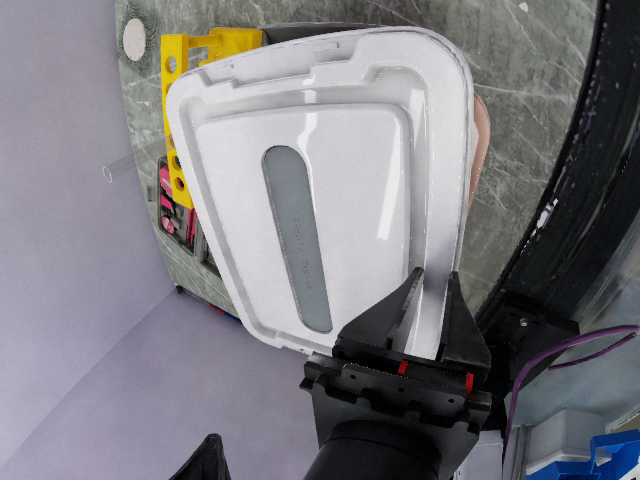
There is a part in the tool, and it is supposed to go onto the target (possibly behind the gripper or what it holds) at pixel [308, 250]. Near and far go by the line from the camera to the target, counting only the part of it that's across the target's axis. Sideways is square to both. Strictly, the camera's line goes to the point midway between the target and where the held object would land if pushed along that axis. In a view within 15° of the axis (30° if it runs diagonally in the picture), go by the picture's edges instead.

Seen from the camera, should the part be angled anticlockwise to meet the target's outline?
No
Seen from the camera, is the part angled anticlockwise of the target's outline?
Yes
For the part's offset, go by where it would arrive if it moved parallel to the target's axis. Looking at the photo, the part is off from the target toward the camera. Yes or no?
Yes
